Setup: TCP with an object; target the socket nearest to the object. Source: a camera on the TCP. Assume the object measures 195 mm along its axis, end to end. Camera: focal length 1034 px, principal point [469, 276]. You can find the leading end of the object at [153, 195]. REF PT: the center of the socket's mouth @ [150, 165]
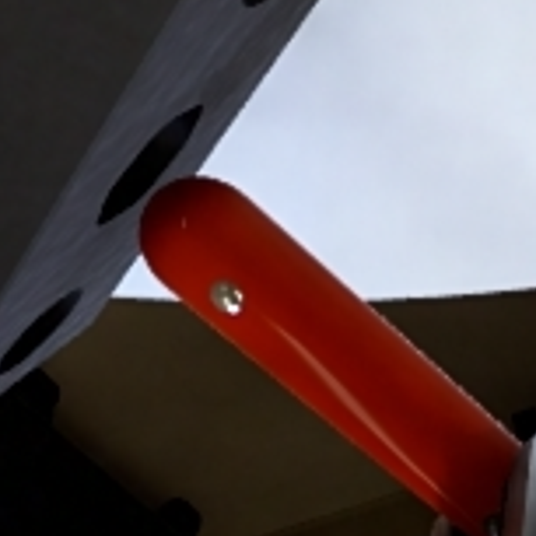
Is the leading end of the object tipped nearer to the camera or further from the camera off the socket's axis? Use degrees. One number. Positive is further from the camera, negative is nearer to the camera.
0
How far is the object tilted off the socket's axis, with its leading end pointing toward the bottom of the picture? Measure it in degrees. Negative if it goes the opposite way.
0
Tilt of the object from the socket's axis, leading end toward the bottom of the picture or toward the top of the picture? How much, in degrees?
0°
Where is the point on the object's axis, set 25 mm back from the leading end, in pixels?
[287, 311]
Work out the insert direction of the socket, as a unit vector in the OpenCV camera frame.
[-0.75, -0.66, -0.08]
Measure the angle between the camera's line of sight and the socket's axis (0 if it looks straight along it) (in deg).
78°
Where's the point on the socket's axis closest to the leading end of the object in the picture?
[165, 179]
